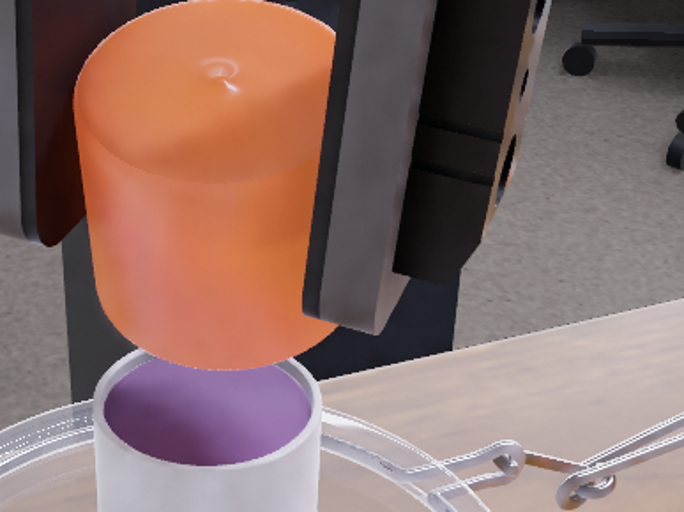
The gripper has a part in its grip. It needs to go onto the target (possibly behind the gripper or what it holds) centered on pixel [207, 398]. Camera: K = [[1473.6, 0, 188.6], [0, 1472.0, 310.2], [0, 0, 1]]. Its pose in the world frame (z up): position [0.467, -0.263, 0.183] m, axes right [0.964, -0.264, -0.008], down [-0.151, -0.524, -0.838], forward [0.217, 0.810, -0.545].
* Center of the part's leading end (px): [227, 269]
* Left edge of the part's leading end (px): [95, 272]
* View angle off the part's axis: 43 deg
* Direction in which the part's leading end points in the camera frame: [0.05, 0.66, 0.75]
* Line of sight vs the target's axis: 54 deg
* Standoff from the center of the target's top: 16.6 mm
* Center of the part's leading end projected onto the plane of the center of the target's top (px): [226, 399]
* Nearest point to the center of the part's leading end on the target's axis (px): [207, 268]

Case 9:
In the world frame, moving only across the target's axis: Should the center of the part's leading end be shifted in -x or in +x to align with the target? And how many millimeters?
-x, 1.9 mm

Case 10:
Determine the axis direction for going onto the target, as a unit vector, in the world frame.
[0.00, 0.00, -1.00]

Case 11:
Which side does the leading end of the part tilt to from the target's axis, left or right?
Right

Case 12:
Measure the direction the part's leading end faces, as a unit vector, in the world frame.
[0.11, 0.24, -0.96]

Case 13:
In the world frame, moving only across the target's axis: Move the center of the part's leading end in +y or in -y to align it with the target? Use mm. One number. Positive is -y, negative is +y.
-0.8

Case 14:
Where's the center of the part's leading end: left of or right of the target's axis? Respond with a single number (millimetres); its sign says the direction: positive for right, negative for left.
2.1

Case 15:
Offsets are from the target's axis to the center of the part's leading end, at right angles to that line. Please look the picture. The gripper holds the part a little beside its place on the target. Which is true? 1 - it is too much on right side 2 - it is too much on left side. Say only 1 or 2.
1

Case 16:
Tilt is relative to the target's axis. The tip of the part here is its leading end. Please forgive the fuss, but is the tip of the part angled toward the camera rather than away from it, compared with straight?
No

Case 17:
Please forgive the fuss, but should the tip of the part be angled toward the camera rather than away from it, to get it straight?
Yes

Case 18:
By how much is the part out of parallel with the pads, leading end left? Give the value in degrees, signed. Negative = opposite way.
0

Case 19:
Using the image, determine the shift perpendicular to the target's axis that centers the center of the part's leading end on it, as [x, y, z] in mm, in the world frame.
[-1.9, 0.8, 0.0]
